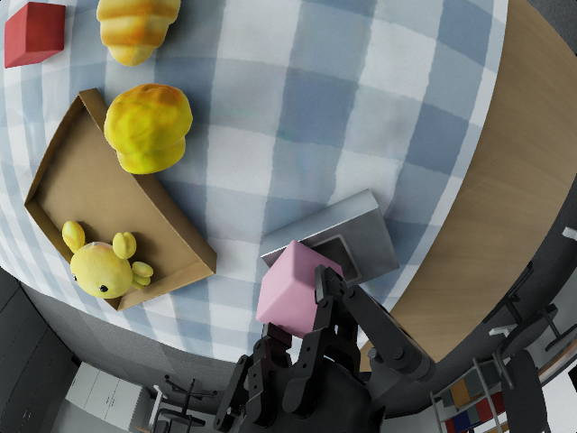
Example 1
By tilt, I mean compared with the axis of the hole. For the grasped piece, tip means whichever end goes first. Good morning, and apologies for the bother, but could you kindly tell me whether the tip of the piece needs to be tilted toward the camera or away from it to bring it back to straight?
Toward

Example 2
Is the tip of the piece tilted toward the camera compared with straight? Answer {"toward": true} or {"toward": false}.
{"toward": false}

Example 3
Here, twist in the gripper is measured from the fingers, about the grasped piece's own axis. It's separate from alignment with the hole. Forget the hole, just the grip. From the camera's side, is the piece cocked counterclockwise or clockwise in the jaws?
counterclockwise

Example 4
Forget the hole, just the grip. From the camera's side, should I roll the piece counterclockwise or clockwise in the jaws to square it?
clockwise

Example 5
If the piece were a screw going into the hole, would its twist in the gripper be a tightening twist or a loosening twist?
It would be a loosening twist of 10 degrees.

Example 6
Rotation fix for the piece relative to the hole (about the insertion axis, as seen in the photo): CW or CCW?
CW

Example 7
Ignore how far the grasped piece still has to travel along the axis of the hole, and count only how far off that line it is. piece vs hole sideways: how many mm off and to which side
18.1 mm, left
